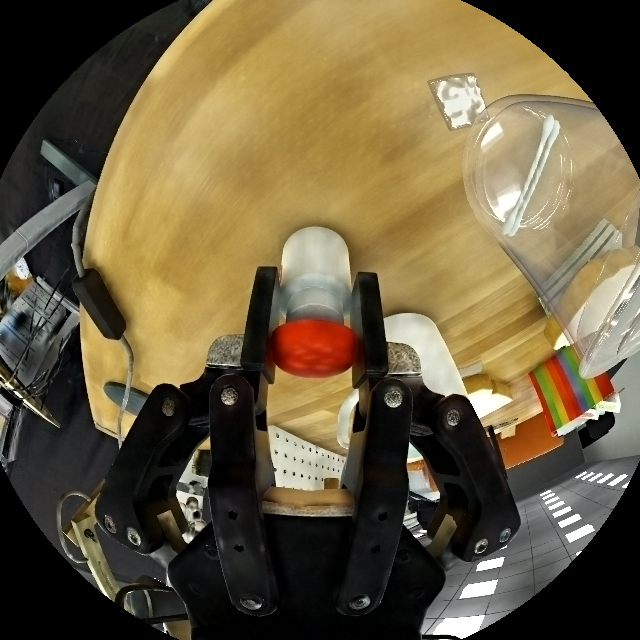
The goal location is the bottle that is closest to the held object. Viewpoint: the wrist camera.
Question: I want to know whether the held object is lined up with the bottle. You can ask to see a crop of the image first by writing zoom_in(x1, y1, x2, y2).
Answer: zoom_in(260, 260, 380, 380)
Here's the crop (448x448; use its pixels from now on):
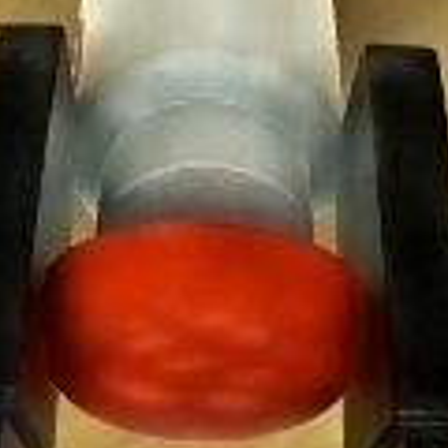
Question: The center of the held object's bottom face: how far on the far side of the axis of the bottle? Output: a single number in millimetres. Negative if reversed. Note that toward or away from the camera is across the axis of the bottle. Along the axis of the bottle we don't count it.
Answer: -2
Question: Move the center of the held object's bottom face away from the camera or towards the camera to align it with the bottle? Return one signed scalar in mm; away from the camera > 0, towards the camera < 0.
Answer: +2
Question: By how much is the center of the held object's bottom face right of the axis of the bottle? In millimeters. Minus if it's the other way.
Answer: 0
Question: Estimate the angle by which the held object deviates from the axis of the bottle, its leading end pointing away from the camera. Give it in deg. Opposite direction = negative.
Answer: -14
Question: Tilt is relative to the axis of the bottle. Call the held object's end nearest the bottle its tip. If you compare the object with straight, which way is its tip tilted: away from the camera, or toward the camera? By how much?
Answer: Toward the camera, 14 degrees
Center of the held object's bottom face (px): (202, 298)
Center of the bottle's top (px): (204, 248)
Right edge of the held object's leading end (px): (363, 301)
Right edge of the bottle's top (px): (314, 249)
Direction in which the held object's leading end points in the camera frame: [0.02, -0.87, 0.49]
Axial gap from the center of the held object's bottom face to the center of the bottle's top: 8 mm
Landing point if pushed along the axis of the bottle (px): (202, 231)
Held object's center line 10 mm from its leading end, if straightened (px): (201, 390)
